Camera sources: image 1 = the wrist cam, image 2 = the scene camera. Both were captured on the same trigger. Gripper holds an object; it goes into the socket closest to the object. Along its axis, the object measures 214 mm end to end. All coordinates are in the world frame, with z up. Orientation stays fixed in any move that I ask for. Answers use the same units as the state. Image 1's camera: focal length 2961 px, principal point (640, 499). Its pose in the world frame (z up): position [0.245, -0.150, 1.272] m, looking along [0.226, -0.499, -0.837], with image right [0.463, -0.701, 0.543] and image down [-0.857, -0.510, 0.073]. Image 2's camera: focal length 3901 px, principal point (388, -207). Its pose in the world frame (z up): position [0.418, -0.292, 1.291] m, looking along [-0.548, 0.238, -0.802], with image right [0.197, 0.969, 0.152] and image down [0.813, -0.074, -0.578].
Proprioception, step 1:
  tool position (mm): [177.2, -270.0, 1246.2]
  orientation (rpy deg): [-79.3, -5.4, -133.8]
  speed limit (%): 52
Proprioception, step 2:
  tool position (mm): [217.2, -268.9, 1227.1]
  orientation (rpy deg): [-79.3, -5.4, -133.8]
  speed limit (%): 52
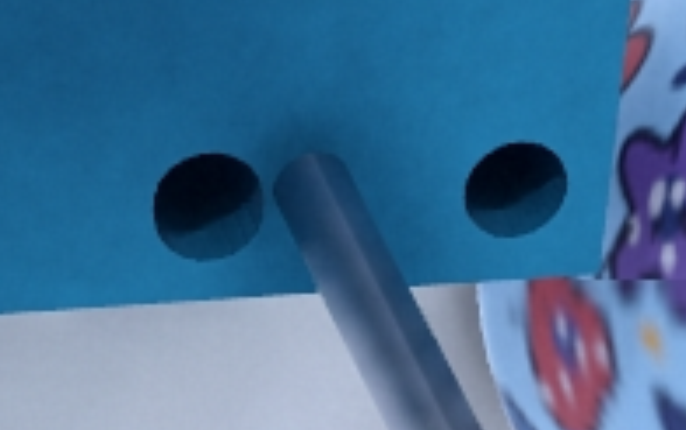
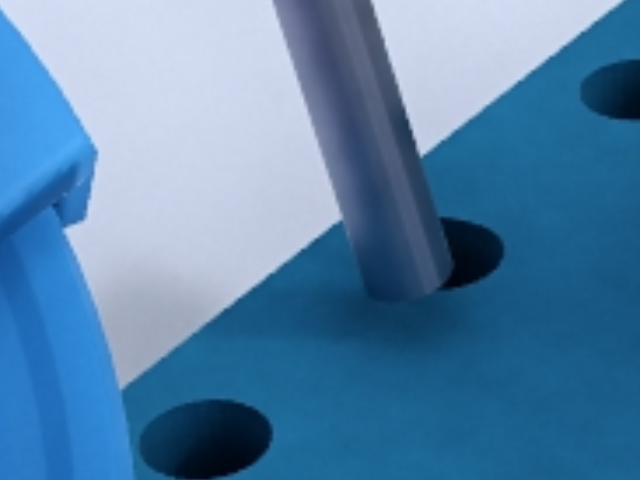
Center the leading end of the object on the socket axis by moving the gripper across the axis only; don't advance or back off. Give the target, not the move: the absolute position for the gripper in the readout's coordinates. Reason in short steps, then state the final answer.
Now at [217.2, -268.9, 1227.1]
Move by [-6.2, 3.4, -3.2]
x: 217.2 - 6.2 = 211.0
y: -268.9 + 3.4 = -265.5
z: 1227.1 - 3.2 = 1223.9
=> [211.0, -265.5, 1223.9]
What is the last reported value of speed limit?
52%
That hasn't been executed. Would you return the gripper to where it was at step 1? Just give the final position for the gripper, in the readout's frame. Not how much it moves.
[177.2, -270.0, 1246.2]
